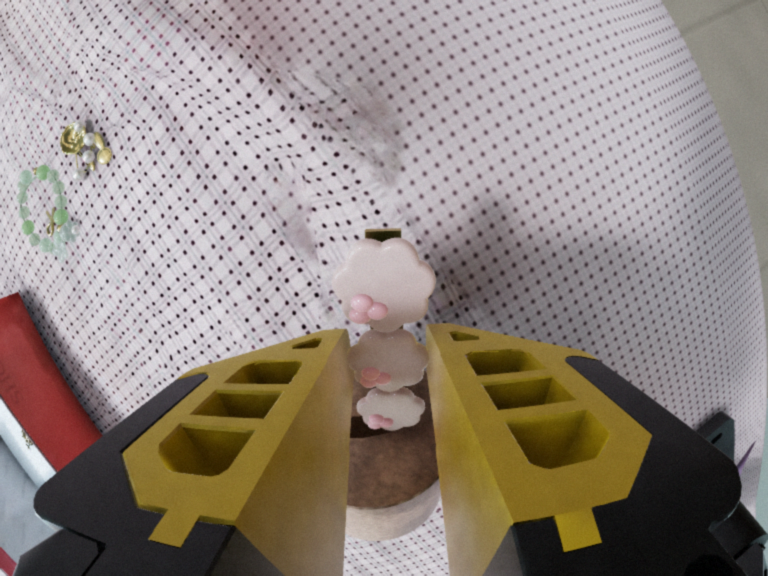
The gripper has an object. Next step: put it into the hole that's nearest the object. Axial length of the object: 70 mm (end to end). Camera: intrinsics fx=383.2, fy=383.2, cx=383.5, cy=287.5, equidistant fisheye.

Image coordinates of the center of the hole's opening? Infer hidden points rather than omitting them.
(368, 423)
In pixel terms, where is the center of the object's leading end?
(392, 427)
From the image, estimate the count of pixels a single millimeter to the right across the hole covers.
3.2
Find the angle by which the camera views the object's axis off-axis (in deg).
27
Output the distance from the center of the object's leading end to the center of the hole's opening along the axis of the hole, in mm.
3
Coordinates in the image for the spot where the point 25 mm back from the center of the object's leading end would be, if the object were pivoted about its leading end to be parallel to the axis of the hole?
(390, 383)
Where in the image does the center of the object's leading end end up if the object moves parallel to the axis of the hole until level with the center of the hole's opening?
(392, 431)
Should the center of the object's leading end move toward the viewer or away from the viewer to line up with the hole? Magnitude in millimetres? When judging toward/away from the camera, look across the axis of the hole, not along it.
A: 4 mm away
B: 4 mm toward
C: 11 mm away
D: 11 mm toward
A
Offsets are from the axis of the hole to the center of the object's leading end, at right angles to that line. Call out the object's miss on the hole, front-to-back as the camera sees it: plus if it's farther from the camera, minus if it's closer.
-4 mm
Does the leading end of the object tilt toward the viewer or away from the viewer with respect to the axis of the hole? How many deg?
0°
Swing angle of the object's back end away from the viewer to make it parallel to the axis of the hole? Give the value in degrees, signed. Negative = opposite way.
0
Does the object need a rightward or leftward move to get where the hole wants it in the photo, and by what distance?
Leftward, 7 mm
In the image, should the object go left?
Yes
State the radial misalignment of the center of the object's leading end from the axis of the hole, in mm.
8
